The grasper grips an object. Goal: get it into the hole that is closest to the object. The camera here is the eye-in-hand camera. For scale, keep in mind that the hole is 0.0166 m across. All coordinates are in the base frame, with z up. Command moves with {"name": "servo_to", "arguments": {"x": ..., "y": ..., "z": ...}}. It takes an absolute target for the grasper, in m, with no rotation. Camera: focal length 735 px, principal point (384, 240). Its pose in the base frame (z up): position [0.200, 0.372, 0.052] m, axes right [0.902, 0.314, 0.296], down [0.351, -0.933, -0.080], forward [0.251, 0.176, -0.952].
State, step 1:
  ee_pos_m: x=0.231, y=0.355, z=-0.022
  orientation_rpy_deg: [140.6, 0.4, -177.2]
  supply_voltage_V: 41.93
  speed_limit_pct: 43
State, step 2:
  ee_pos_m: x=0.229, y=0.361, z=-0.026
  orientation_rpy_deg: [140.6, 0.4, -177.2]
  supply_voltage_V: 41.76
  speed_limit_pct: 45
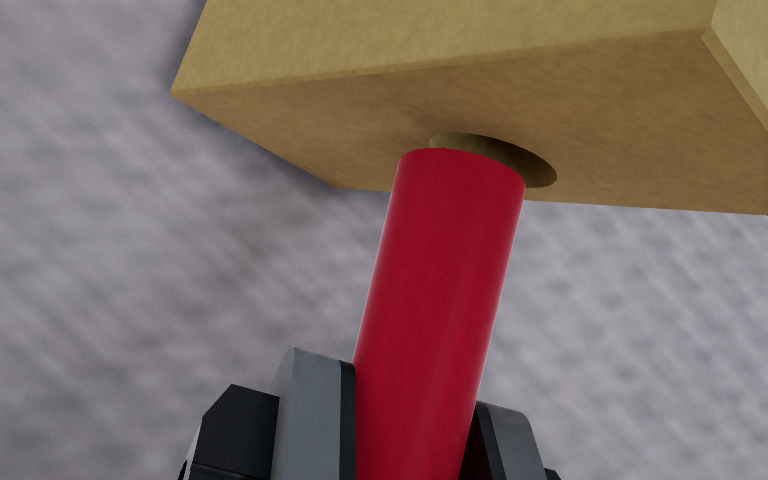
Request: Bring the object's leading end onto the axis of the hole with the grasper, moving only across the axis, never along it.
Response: {"name": "servo_to", "arguments": {"x": 0.234, "y": 0.361, "z": -0.031}}
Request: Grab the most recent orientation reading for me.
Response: [140.6, 0.4, -177.2]
